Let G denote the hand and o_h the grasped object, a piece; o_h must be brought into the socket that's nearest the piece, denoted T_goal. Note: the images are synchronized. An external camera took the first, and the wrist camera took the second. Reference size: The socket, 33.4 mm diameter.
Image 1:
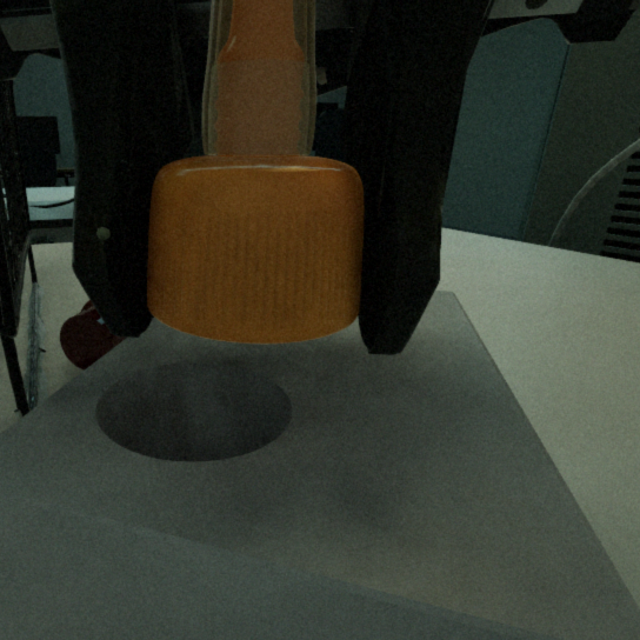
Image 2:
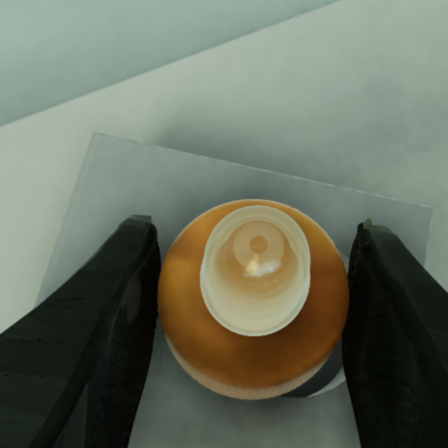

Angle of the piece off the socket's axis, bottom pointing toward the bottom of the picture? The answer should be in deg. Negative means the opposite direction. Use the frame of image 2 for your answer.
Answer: 1
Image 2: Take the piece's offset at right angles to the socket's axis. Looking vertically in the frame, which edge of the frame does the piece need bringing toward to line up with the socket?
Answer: The top edge
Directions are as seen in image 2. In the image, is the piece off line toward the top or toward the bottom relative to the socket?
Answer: Toward the bottom
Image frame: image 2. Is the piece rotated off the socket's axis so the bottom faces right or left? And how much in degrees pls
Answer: 1° right
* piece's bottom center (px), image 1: (250,303)
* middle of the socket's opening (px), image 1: (193,402)
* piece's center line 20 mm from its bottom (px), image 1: (256,170)
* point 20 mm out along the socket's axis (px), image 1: (192,290)
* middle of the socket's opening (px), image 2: (293,312)
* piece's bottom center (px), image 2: (251,305)
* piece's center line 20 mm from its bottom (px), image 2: (252,282)
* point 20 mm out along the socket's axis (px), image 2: (302,297)
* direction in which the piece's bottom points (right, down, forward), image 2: [-0.01, 0.35, 0.94]
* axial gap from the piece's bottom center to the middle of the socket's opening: 17.7 mm
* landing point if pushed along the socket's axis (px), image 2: (249,318)
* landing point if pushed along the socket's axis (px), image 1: (246,401)
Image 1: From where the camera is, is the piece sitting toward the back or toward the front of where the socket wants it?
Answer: back
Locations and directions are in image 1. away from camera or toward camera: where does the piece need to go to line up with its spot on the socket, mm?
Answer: toward camera, 0.6 mm
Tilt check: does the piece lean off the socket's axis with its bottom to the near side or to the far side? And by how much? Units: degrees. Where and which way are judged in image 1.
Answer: 1° to the far side
